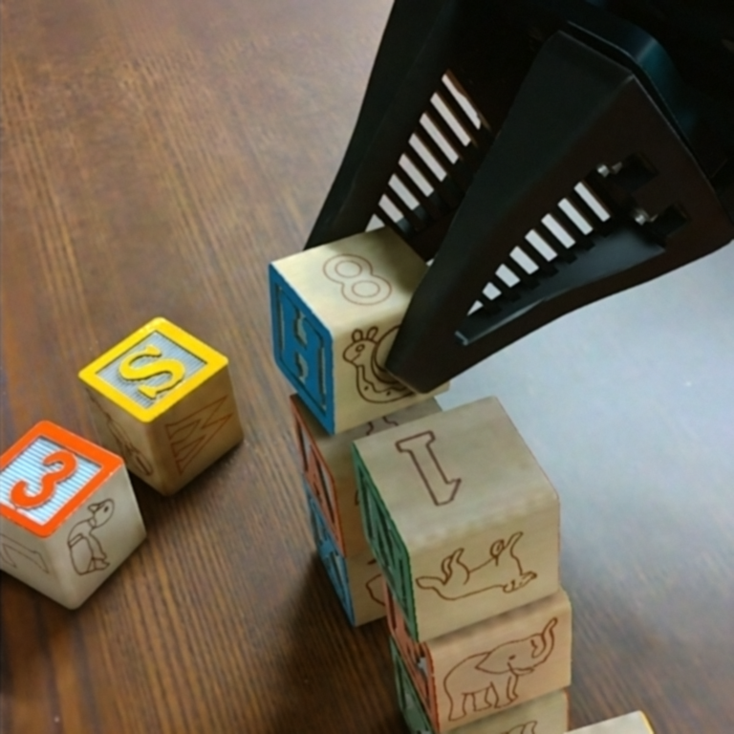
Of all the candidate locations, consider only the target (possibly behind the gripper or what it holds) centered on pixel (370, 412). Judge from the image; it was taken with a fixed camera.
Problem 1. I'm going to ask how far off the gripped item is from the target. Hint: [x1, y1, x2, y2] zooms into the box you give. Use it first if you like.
[170, 220, 520, 570]
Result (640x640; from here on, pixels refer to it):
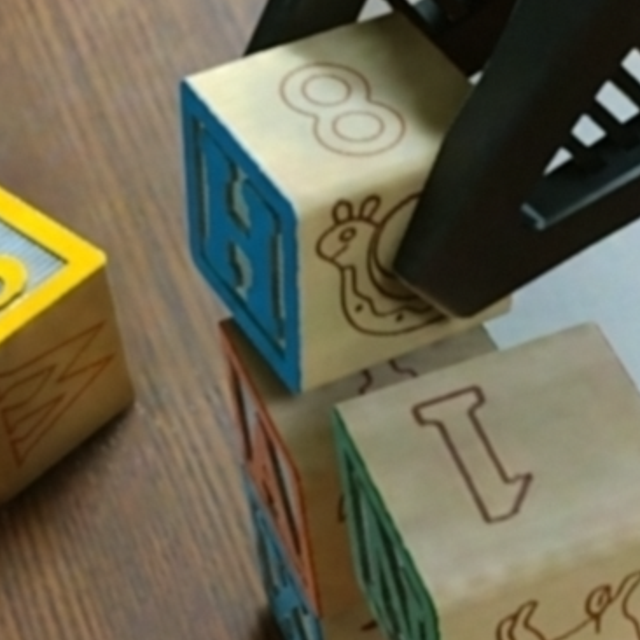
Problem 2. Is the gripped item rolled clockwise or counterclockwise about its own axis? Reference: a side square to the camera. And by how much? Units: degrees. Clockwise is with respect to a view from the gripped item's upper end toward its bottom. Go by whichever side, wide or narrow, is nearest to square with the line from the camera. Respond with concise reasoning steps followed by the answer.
Across its bottom, its midline runs from (242, 329) to (450, 252)
Square to the camera, that would run from (229, 291) to (467, 289)
So it's rolled about 29° counterclockwise
Answer: 29° counterclockwise
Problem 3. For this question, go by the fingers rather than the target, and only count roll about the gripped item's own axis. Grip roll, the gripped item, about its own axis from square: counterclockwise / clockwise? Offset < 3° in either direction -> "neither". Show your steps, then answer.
Across its bottom, its midline runs from (242, 329) to (450, 252)
Square in the fingers, that would run from (248, 336) to (444, 246)
So it's rolled about 5° clockwise
Answer: Clockwise
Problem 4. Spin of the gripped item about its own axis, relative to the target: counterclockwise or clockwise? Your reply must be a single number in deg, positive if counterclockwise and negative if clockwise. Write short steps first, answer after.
Across its bottom, its midline runs from (242, 329) to (450, 252)
Matched to the target, that would run from (235, 319) to (458, 261)
So it's rolled about 8° counterclockwise
Answer: 8
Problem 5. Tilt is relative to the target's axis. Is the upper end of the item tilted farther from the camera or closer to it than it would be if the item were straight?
farther
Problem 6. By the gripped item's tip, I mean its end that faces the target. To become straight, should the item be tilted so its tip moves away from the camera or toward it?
It should be tilted so its tip moves away from the camera.
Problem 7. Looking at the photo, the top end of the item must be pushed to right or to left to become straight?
left
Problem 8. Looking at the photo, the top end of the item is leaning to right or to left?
right
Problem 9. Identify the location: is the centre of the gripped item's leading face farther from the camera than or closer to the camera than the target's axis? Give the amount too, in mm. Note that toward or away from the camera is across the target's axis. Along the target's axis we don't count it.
8.1 mm farther
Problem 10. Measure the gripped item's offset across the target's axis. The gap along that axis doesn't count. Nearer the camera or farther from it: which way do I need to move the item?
Nearer the camera.
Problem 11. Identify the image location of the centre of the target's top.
(366, 351)
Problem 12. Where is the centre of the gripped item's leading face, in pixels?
(348, 290)
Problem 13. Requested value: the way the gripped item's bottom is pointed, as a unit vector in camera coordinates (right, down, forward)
[0.00, 0.76, 0.65]
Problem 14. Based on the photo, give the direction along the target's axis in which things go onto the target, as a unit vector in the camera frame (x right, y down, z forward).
[0.09, 0.72, 0.69]
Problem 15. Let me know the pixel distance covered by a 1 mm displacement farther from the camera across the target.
5.8
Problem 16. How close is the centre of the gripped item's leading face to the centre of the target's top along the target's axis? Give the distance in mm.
3.0 mm
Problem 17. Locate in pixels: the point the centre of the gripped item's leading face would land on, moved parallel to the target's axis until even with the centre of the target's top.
(350, 307)
